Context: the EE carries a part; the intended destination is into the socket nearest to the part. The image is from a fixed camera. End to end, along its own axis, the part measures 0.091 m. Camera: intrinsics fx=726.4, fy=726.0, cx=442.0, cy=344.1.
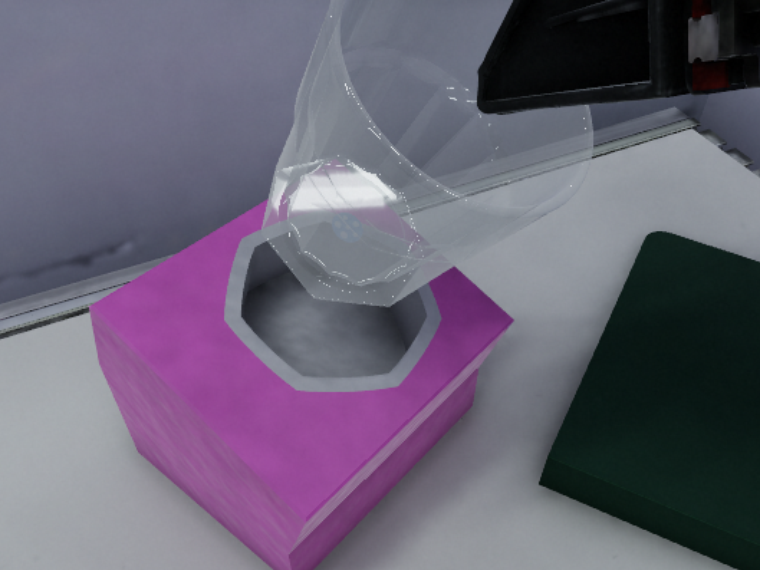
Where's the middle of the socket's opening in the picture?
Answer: [335, 297]

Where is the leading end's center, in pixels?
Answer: [346, 229]

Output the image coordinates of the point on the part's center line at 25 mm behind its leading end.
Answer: [374, 196]

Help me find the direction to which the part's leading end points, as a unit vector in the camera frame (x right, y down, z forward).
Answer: [-0.49, 0.33, 0.80]

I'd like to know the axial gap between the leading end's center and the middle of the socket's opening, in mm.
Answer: 29.8

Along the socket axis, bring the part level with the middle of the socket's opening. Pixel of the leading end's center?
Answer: [331, 274]

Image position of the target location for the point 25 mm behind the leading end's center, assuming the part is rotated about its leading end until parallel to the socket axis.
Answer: [360, 184]

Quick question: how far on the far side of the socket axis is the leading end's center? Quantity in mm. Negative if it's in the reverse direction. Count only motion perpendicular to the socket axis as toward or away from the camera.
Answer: 10.5

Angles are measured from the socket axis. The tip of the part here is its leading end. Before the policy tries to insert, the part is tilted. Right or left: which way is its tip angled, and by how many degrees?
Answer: Left, 13.2 degrees

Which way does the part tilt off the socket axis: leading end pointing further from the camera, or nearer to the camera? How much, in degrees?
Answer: 4.9 degrees further

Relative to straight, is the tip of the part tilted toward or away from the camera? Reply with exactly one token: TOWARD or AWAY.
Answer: AWAY
